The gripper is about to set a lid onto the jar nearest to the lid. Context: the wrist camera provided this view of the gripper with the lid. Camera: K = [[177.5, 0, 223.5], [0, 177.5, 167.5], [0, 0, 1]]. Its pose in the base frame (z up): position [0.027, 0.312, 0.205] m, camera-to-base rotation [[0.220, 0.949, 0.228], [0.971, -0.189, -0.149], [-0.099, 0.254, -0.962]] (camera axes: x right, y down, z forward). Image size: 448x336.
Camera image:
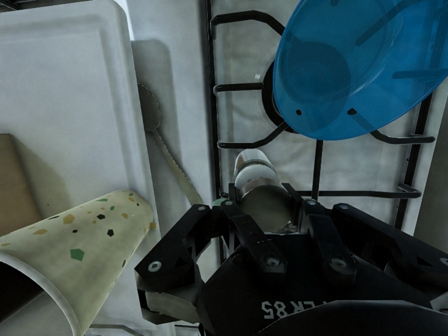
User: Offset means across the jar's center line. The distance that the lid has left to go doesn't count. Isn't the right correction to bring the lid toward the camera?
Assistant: Yes
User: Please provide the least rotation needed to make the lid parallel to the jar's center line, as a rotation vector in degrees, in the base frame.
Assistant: [5, -5, 0]
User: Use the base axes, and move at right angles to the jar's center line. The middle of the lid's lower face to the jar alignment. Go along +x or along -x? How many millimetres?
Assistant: -x, 10.2 mm
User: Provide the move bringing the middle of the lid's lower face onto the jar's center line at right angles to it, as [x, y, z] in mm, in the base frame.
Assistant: [-10.2, -1.8, 0.0]
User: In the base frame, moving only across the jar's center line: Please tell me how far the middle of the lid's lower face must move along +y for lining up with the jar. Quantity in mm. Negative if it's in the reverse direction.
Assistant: -1.8
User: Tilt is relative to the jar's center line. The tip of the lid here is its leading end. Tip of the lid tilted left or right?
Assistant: Left
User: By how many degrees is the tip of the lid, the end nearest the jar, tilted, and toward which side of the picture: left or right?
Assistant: 5° to the left
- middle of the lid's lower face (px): (262, 201)
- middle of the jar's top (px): (257, 188)
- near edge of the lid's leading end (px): (256, 178)
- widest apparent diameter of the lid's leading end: 52 px
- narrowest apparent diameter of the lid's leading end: 45 px
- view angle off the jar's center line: 22°
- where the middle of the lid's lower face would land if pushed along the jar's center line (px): (261, 198)
